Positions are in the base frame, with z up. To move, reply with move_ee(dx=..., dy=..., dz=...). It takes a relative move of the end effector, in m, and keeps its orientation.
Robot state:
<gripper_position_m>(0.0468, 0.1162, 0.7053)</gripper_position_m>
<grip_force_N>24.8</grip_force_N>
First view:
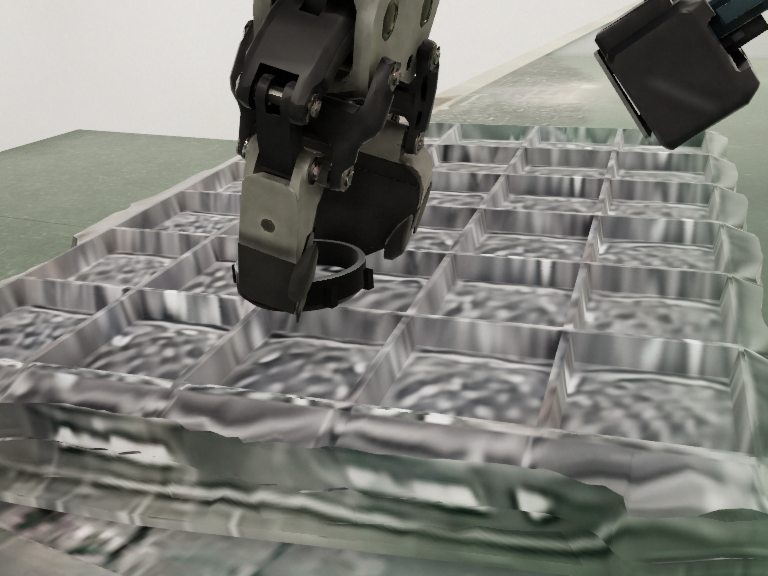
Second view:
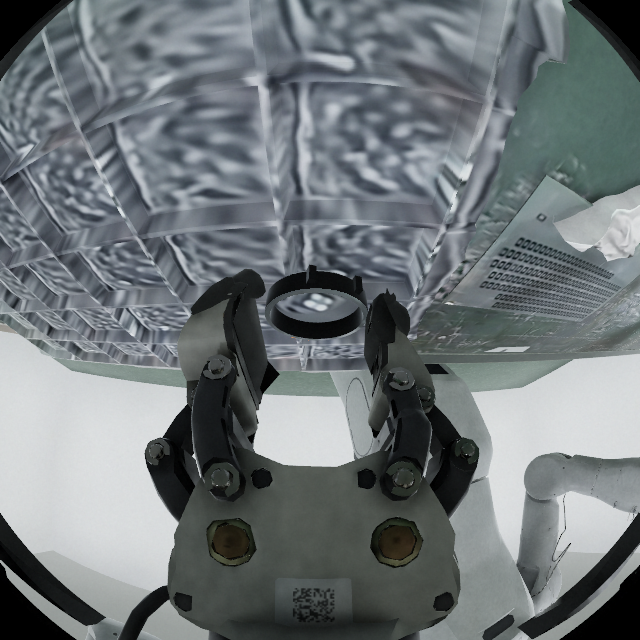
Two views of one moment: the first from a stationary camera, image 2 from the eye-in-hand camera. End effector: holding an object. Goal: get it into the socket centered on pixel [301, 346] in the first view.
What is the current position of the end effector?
(0.0468, 0.1162, 0.7053)

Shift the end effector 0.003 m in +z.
move_ee(dx=0.0000, dy=0.0000, dz=0.0030)
